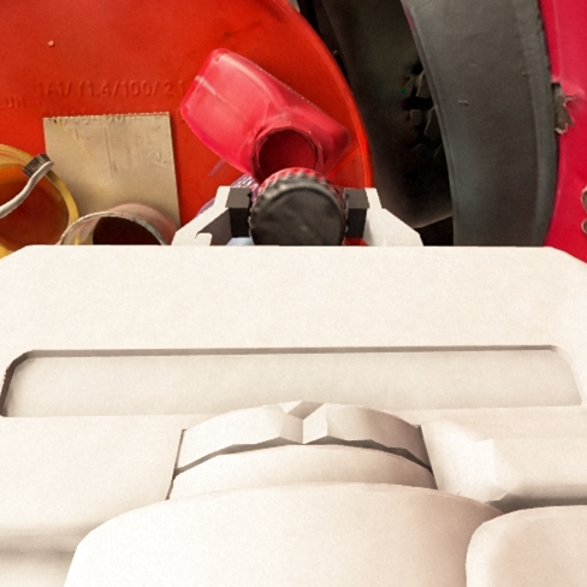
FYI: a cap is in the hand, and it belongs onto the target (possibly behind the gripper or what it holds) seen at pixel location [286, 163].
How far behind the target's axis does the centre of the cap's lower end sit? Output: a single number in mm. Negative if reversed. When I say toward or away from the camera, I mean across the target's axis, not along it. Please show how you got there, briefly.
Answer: Leading end at (297, 213), target at (286, 163)
Gap along the axis ≈ 15.2 mm
Pushed straight on, it lands at (297, 203)
Its miss has a component of 39.9 px away from the viewer
Scale that way ≈ 1.85 px/mm
Offset = 39.9 / 1.85 = 21.6 mm
Final answer: 21.6
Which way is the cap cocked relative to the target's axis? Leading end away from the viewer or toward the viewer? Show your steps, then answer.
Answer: Leading end at (297, 213)
20 mm back along its center line: (298, 222)
If it were straight, that would be at (298, 228)
The difference has a component of 5.8 px toward the viewer
At about 2.14 px/mm, that's 5.8 / 2.14 = 2.7 mm
Its rear end leans asin(2.7 / 20) = 8° that way, so its leading end points away from the viewer
Final answer: away
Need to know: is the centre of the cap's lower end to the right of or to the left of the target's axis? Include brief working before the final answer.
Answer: Leading end at (297, 213), target at (286, 163)
Gap along the axis ≈ 15.2 mm
Pushed straight on, it lands at (297, 203)
Its miss has a component of 10.7 px to the right
Scale that way ≈ 1.92 px/mm
Offset = 10.7 / 1.92 = 5.6 mm
Final answer: right
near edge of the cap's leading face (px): (297, 167)
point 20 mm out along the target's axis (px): (286, 172)
